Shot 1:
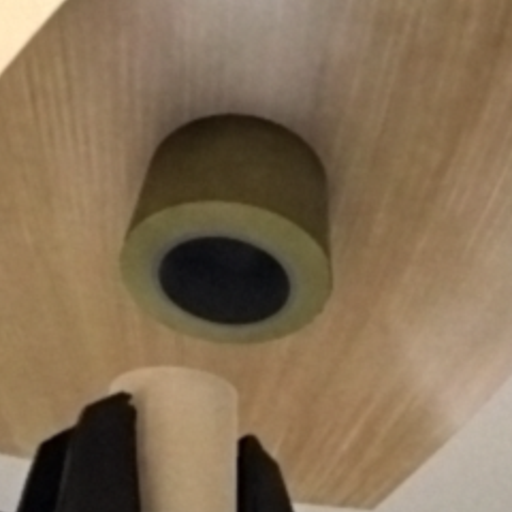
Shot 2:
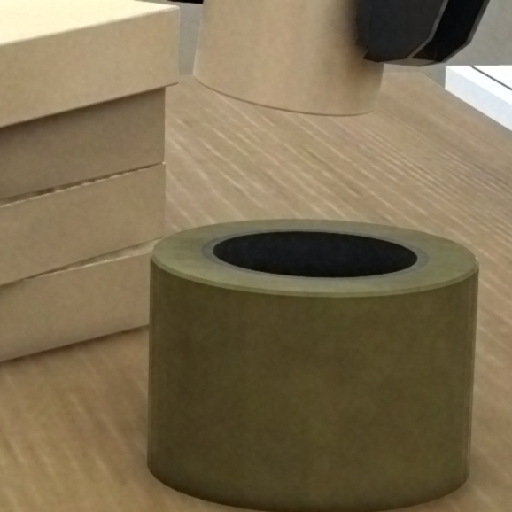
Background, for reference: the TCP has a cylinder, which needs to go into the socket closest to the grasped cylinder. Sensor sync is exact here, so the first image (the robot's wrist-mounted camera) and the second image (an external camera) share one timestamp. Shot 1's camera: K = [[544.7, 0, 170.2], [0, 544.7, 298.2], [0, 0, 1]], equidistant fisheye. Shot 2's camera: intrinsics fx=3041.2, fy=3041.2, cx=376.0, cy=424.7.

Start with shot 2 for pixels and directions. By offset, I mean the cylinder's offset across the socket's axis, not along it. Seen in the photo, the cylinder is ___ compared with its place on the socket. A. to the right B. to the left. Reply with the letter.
B
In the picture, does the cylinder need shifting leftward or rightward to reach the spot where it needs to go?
It needs shifting rightward.
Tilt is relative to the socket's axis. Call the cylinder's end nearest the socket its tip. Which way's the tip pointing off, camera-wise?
Away from the camera.
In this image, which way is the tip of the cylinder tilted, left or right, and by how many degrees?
Left, 8 degrees
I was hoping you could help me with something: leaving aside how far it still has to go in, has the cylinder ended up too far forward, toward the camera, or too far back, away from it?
forward
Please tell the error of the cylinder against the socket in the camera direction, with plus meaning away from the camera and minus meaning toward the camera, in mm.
-9 mm
